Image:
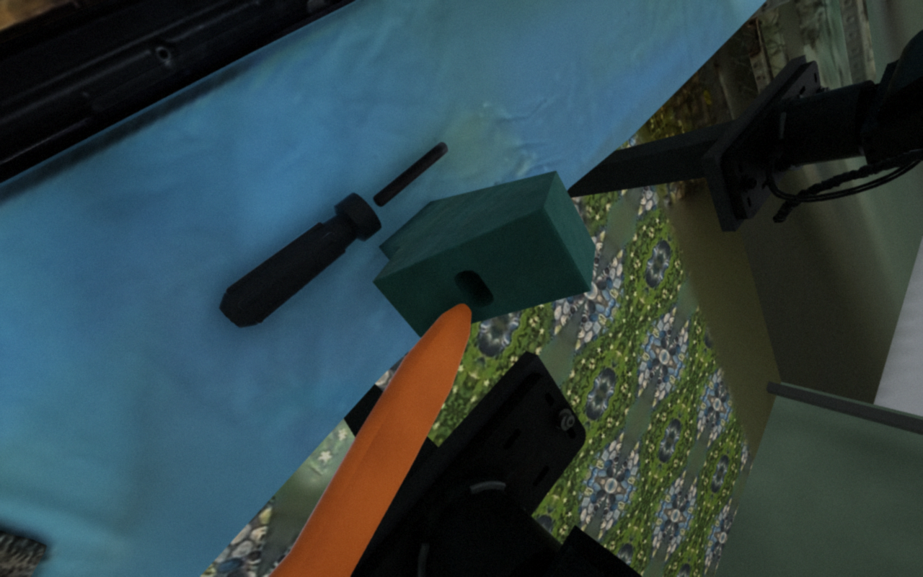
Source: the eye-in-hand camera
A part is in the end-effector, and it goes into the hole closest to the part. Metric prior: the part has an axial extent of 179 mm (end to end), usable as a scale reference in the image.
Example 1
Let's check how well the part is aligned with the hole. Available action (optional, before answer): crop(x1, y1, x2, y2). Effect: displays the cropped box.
crop(330, 220, 570, 460)
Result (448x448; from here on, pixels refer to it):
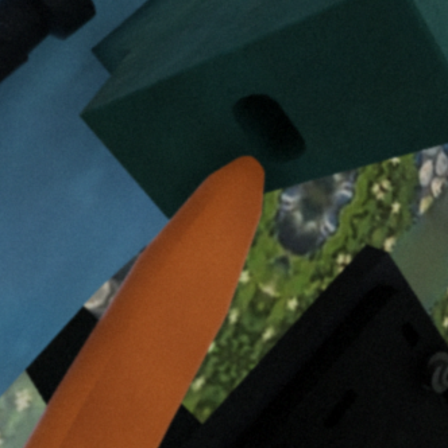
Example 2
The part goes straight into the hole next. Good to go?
Not yet. Swing the part's back end 3° to the right and 5° toward the viewer, pivoting on its leading end. Move the part 4.9 mm toward the viewer. Then guide it straight in.
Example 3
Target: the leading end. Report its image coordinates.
[250, 166]
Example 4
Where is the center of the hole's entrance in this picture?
[269, 129]
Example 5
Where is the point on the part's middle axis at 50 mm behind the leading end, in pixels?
[112, 409]
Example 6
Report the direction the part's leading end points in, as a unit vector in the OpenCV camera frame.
[0.39, -0.64, 0.66]
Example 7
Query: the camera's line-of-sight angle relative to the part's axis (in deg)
51°
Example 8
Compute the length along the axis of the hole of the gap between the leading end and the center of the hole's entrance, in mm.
6.3 mm
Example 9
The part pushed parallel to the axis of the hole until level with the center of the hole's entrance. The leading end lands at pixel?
[260, 145]
